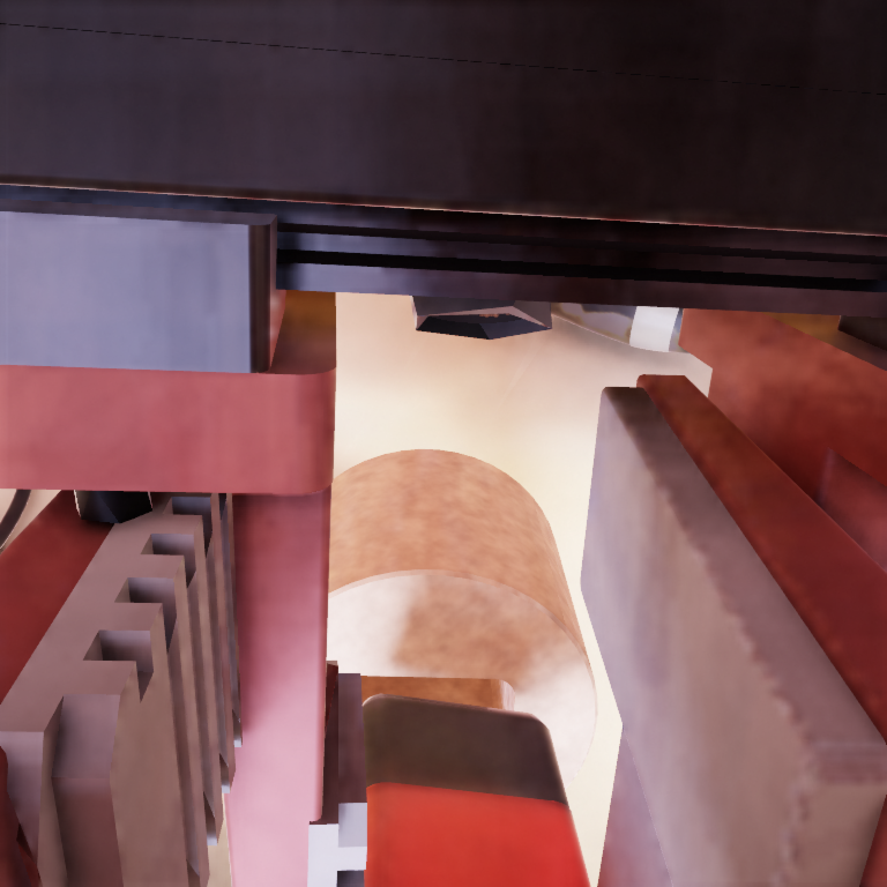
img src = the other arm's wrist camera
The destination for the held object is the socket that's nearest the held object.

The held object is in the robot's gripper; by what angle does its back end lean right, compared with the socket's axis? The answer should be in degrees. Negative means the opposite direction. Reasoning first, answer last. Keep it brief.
Leading end at (443, 738)
10 mm back along its center line: (451, 800)
If it were straight, that would be at (445, 796)
The difference has a component of 6.0 px right
At about 8.34 px/mm, that's 6.0 / 8.34 = 0.7 mm
Its back end leans asin(0.7 / 10) = 4° that way, so its leading end points left
Final answer: 4
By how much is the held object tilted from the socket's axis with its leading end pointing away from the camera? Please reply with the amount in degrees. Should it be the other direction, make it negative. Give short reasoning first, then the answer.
If it were straight, the held object would be seen about 41° from end-on
It's seen about 46° from end-on
Its back end leans 46 - 41 = 5° farther from the camera, so its leading end points closer to the camera
Final answer: -5
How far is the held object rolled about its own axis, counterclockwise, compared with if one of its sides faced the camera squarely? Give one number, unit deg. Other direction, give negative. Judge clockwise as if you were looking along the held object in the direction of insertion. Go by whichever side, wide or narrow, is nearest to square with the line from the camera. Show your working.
Across its leading end, its midline runs from (352, 727) to (530, 749)
Square to the camera, that would run from (350, 752) to (534, 725)
So it's rolled about 20° clockwise
Final answer: -20
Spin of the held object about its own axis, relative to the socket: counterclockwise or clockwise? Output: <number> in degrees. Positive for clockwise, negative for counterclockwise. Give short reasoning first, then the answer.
Across its leading end, its midline runs from (352, 727) to (530, 749)
Matched to the socket, that would run from (349, 741) to (534, 735)
So it's rolled about 12° clockwise
Final answer: 12
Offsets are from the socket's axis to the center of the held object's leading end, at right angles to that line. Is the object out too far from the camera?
No
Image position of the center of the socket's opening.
(425, 722)
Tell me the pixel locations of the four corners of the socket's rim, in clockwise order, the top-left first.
(337, 675), (516, 679), (508, 767), (336, 763)
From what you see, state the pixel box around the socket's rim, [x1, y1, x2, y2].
[336, 675, 516, 767]
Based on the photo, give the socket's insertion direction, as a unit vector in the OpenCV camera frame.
[-0.02, -0.39, 0.92]
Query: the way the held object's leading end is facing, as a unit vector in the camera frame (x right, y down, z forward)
[-0.10, -0.46, 0.88]
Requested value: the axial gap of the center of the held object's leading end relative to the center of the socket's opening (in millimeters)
14.3 mm
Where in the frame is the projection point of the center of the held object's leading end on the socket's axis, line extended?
(425, 793)
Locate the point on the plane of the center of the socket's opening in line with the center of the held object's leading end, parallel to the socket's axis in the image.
(440, 670)
